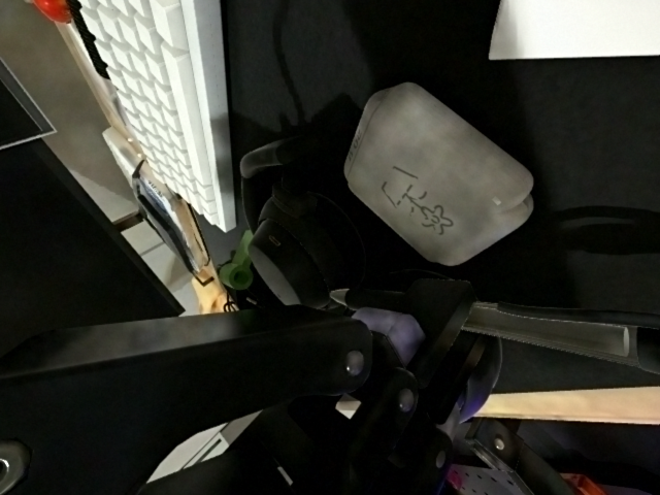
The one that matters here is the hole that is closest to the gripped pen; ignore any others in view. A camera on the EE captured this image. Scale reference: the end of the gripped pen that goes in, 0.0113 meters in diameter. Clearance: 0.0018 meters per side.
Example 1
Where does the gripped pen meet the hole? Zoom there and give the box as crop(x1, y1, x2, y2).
crop(200, 160, 380, 340)
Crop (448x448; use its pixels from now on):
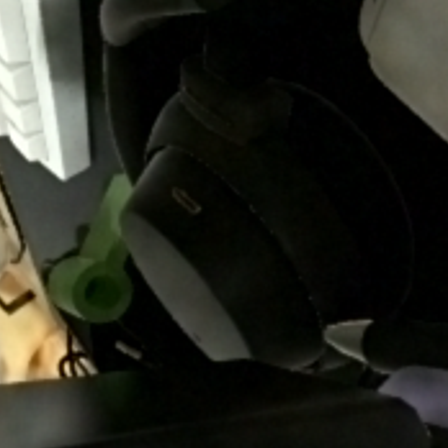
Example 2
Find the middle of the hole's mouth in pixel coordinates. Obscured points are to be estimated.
x=103, y=292
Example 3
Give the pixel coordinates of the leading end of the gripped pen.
x=330, y=334
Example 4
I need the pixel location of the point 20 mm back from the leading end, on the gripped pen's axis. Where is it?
x=390, y=344
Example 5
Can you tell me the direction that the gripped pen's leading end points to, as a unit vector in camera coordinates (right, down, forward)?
[-0.58, 0.04, 0.81]
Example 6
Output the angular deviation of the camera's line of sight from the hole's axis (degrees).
19°
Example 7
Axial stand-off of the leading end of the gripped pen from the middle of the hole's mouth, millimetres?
Unclear at this size: probably 139 to 169 mm. A closer look would help.
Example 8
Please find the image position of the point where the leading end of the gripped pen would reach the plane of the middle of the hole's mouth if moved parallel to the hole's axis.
x=106, y=277
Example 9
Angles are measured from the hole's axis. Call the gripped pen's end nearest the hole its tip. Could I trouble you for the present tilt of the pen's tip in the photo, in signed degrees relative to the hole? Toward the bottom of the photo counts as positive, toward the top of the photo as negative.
+3°
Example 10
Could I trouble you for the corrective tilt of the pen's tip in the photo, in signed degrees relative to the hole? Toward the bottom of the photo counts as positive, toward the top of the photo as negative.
-3°
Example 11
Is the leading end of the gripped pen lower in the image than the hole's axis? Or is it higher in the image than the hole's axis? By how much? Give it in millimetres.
higher, 6 mm
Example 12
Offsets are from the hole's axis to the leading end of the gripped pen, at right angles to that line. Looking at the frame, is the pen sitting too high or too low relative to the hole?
Too high
